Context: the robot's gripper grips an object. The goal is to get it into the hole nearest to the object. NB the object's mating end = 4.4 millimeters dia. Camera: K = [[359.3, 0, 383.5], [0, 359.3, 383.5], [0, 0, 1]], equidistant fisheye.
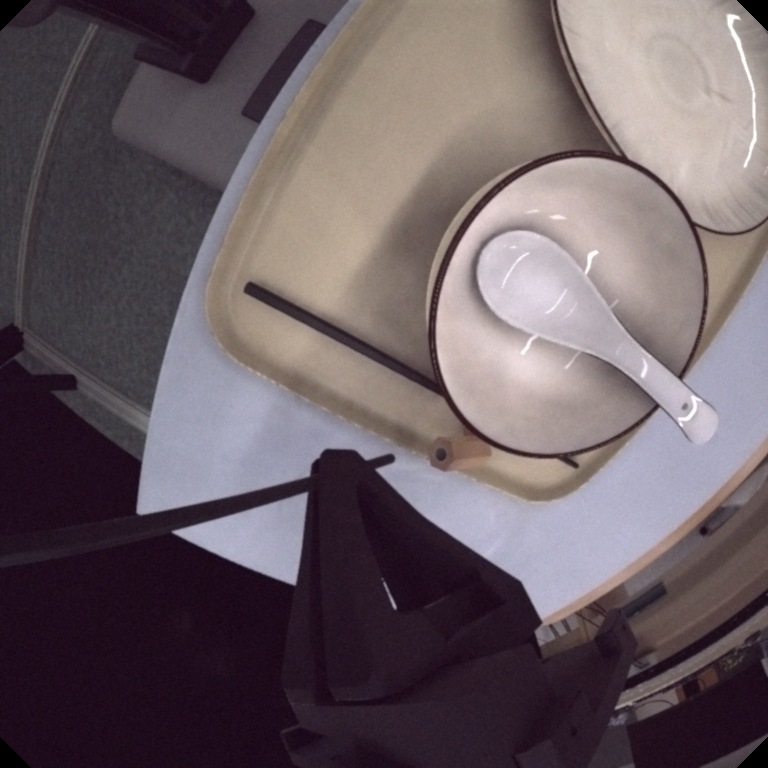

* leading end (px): (392, 457)
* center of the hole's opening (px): (440, 454)
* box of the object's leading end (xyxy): [388, 452, 396, 463]
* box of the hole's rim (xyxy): [435, 447, 446, 461]
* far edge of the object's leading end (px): (388, 458)
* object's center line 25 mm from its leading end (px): (350, 471)
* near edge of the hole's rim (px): (446, 453)
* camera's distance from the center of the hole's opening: 17.2 cm
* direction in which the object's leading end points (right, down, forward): [0.60, -0.03, 0.80]
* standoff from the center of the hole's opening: 33 mm
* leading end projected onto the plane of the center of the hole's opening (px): (440, 454)
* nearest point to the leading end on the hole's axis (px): (392, 458)

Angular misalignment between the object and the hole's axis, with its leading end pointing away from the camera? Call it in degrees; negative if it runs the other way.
7

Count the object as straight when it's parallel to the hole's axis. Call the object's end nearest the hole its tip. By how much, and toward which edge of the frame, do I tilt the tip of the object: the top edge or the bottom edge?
9° toward the bottom edge

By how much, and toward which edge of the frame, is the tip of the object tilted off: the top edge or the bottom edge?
9° toward the top edge
